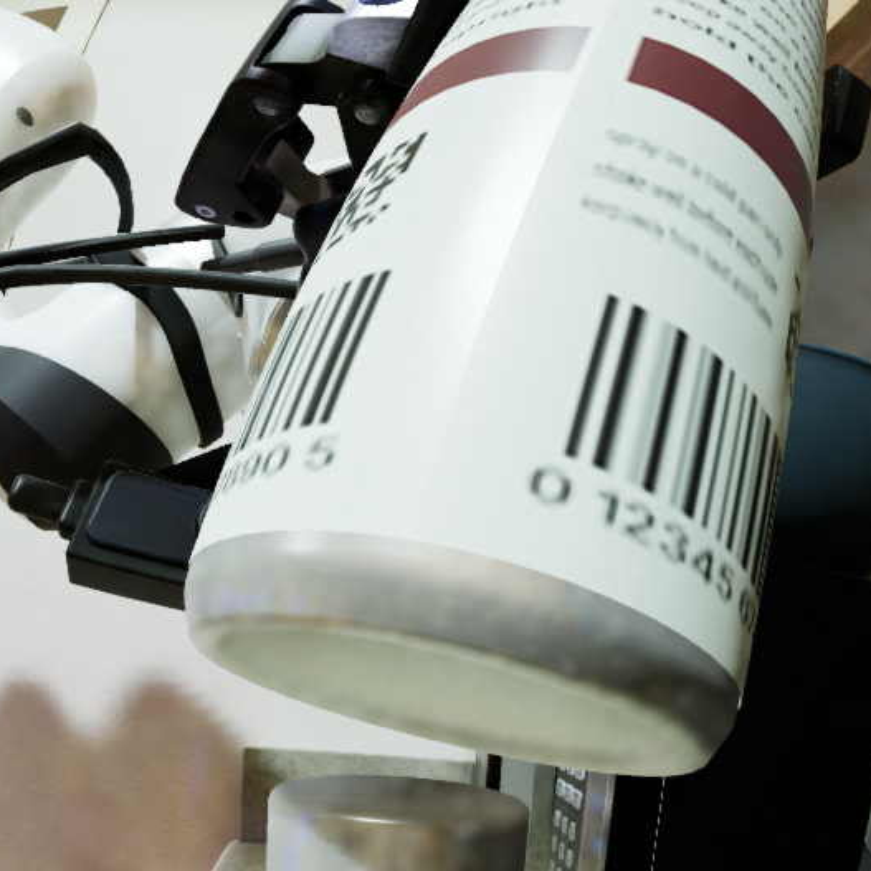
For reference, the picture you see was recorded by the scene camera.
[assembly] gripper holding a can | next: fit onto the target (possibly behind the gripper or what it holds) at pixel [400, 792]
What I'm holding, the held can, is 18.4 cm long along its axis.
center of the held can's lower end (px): (444, 711)
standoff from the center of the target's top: 8.5 mm
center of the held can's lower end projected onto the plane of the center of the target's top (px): (436, 800)
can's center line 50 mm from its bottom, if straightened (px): (504, 231)
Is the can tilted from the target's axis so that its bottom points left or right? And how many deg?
left, 9.0°
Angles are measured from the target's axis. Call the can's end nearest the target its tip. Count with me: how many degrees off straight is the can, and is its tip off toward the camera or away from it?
12.2 degrees, toward the camera.
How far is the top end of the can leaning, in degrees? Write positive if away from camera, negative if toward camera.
+12.2°
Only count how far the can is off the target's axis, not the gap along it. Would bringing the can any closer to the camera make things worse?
Yes
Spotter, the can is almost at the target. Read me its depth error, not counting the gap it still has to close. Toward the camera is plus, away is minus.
+3.5 mm
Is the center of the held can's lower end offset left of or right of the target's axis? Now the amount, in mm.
right, 3.6 mm
